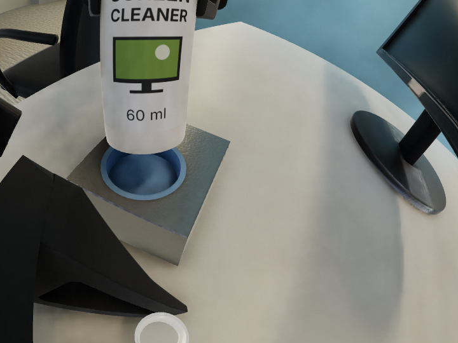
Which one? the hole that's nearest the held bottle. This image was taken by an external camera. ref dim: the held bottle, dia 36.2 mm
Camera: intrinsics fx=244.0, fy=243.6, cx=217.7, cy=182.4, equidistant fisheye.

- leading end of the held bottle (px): (145, 134)
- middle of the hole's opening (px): (143, 164)
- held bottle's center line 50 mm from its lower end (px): (147, 20)
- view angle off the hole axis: 43 degrees
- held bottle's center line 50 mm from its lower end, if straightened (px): (159, 24)
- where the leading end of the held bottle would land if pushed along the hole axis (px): (143, 164)
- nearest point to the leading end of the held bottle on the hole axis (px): (145, 134)
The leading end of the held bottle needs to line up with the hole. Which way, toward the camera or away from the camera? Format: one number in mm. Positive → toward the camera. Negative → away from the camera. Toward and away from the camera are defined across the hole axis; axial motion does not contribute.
0.0
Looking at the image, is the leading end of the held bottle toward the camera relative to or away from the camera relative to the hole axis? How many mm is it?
0.0 mm
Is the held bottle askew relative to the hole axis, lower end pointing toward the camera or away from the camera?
toward
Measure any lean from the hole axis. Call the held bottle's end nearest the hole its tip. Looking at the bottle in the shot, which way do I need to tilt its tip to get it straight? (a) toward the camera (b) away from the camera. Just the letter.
b
